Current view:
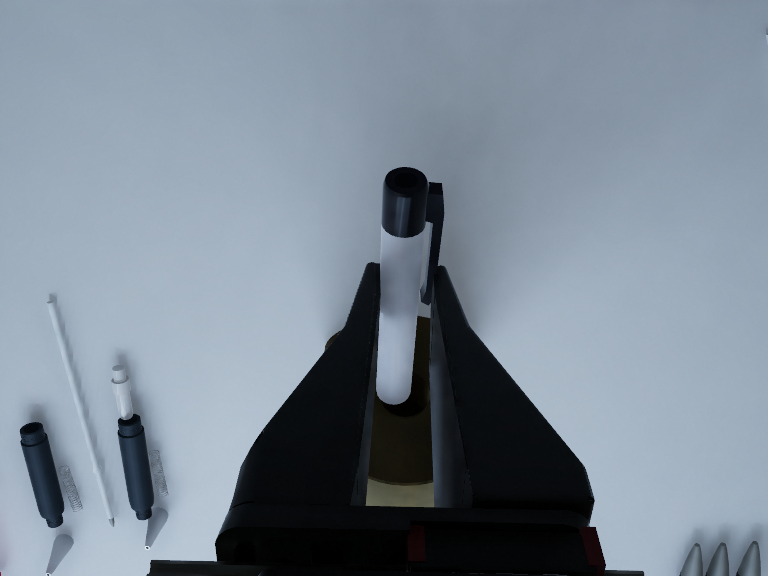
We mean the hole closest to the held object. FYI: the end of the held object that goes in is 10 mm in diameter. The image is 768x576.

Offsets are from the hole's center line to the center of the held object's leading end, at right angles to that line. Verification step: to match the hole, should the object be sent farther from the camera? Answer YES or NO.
YES
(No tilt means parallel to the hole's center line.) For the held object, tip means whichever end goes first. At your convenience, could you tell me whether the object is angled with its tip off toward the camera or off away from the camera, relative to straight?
Toward
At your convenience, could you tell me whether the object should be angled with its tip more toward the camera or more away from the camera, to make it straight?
Away
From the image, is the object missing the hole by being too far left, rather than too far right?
Yes
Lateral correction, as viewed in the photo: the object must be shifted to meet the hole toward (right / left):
Right
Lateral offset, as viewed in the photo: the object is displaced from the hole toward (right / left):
Left
